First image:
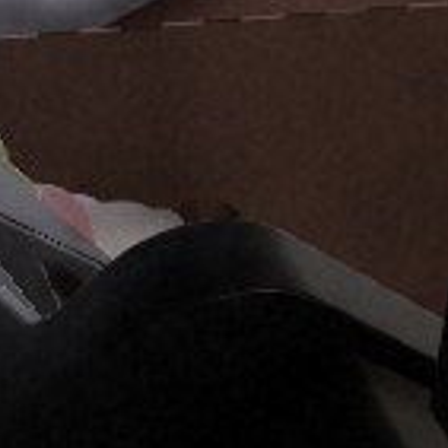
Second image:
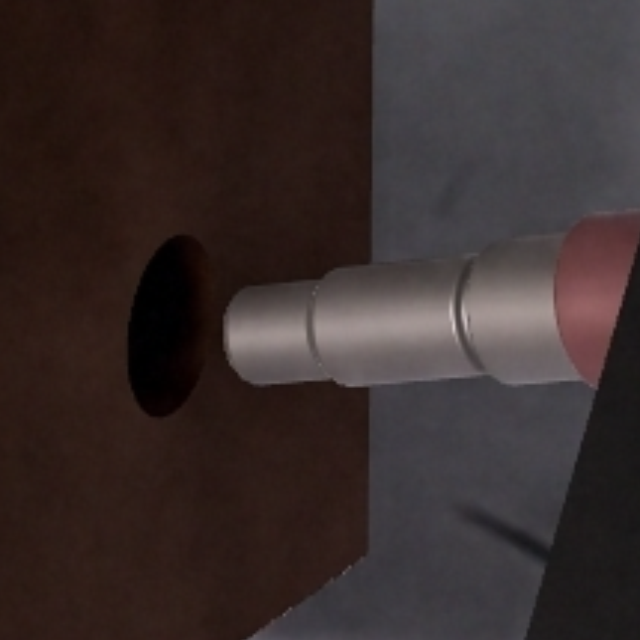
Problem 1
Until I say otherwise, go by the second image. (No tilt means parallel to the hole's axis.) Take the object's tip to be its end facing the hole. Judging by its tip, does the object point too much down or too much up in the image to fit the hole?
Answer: down
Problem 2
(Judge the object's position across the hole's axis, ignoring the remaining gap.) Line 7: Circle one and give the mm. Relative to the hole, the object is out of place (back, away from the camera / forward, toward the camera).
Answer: Back, away from the camera, 2.5 mm
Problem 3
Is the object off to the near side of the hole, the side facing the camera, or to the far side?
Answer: far
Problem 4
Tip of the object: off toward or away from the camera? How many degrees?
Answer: Away, 10.4°
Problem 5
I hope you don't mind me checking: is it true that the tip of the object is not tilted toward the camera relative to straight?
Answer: Yes
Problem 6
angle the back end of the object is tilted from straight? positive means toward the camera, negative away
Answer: +10.4°
